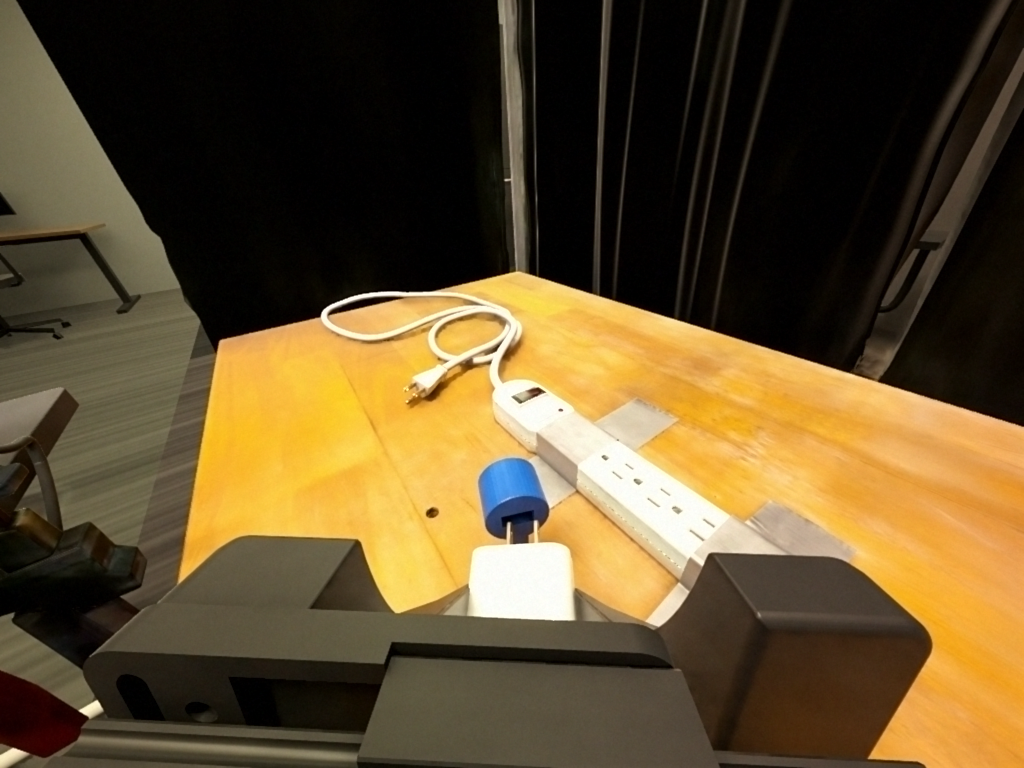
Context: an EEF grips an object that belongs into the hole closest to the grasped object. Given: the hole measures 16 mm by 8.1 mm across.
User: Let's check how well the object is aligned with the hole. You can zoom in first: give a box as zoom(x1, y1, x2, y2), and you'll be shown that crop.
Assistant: zoom(480, 470, 650, 640)
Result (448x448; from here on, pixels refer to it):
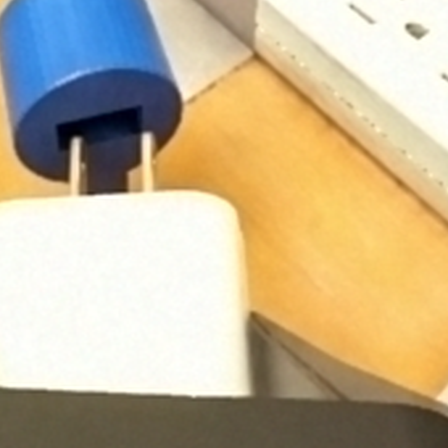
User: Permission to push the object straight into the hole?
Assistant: No. Tilt the object's rear end 16° right and 7° closer to the camera, pivoting on its leading end. Twist it 11° clockwise, as seen from its rear end. Move the object 2.0 mm left and 0.8 mm closer to the camera. Then slide it straight in.
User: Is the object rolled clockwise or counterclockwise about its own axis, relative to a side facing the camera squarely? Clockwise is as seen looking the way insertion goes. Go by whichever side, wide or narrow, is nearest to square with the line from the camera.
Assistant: Counterclockwise
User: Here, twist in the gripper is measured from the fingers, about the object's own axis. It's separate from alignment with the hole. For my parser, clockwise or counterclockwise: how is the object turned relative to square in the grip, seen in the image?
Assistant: counterclockwise
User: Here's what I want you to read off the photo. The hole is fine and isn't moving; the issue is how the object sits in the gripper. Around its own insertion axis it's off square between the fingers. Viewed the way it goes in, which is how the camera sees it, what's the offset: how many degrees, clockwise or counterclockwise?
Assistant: 13 degrees counterclockwise
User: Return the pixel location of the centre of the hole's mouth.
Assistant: (100, 128)
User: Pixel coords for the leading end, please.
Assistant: (114, 138)
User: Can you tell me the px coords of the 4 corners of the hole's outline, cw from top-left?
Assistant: (55, 124), (142, 104), (143, 132), (58, 152)
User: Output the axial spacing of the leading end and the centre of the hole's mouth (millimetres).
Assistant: 2.3
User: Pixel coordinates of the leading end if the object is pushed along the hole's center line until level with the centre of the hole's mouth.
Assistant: (111, 127)
